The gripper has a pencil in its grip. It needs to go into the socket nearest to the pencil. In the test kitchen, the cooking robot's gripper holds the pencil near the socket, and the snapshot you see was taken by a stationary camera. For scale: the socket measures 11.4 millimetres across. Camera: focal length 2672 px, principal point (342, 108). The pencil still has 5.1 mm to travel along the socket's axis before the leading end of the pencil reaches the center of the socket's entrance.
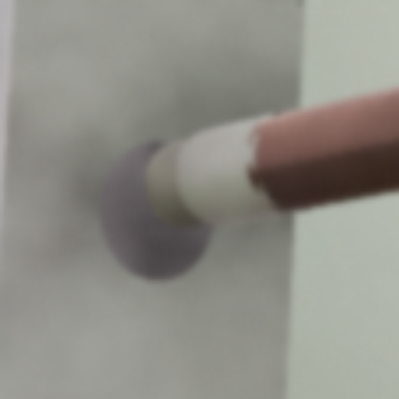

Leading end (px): (174, 186)
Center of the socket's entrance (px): (158, 211)
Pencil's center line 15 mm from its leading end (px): (286, 162)
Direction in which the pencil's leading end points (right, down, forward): [-0.61, 0.14, 0.78]
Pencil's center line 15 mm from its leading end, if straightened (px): (289, 179)
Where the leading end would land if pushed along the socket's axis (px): (138, 189)
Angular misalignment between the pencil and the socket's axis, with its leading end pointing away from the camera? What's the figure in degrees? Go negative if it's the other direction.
0.4
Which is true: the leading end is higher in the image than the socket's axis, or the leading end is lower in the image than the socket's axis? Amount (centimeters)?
0.2 cm higher
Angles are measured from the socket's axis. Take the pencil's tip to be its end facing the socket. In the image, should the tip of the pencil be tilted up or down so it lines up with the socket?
up
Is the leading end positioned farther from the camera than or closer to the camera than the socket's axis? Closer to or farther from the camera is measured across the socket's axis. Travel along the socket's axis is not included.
Closer
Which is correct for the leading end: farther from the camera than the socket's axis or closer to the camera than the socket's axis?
Closer
